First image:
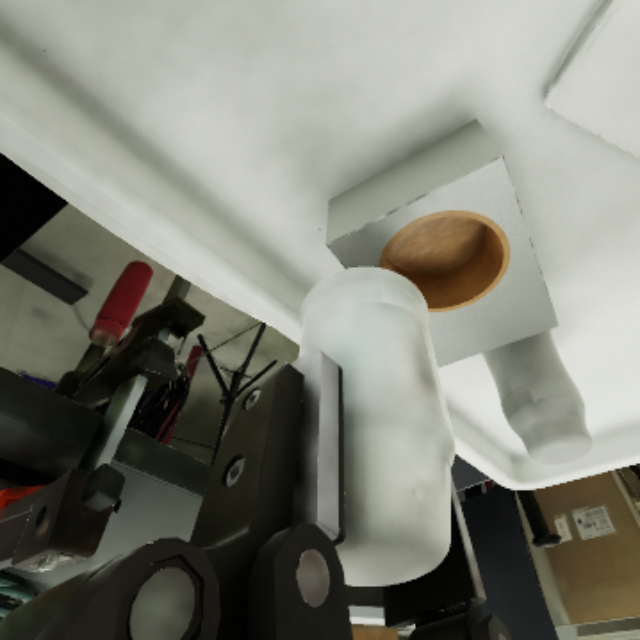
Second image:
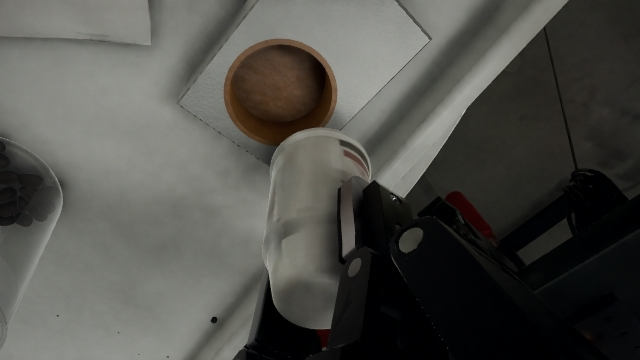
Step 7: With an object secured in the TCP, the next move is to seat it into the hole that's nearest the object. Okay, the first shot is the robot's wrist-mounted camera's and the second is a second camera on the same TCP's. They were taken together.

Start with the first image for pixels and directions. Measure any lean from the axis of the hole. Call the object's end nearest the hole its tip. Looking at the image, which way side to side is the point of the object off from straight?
Left

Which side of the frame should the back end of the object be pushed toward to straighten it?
Left

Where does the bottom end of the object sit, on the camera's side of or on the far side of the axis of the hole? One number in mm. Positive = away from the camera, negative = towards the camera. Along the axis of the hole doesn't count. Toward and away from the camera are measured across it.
0.3

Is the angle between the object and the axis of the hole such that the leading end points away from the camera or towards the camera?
away

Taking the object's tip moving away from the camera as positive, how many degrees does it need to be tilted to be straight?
-7.2°
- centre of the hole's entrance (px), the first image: [443, 267]
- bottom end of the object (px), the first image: [364, 318]
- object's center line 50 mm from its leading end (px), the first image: [372, 457]
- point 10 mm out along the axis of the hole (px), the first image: [449, 285]
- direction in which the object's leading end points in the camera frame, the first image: [-0.05, -0.57, 0.82]
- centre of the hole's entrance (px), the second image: [281, 96]
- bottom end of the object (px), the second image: [320, 170]
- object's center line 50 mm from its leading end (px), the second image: [320, 254]
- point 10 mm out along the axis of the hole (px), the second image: [282, 105]
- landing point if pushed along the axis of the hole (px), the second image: [315, 149]
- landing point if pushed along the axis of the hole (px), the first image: [362, 281]
